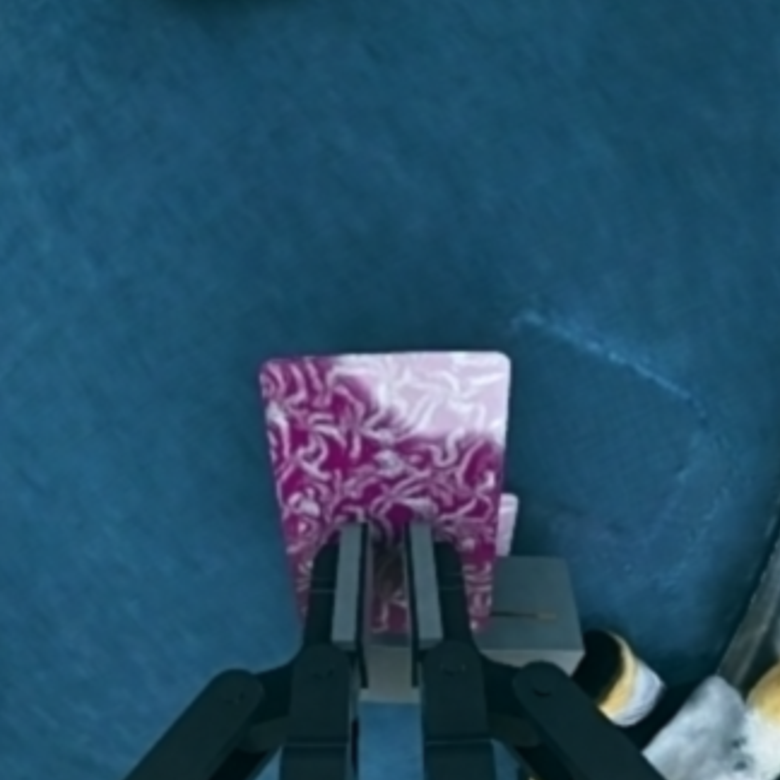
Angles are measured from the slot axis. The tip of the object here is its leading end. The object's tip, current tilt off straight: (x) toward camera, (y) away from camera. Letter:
x
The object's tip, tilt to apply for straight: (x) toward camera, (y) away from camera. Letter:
y
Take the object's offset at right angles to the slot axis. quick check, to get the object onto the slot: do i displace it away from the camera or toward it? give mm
away from the camera, 14 mm
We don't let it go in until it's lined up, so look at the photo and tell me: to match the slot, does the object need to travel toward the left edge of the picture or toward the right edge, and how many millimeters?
Toward the right edge, 17 mm
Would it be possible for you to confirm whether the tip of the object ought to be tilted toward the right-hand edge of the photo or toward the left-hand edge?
It ought to be tilted toward the left-hand edge.
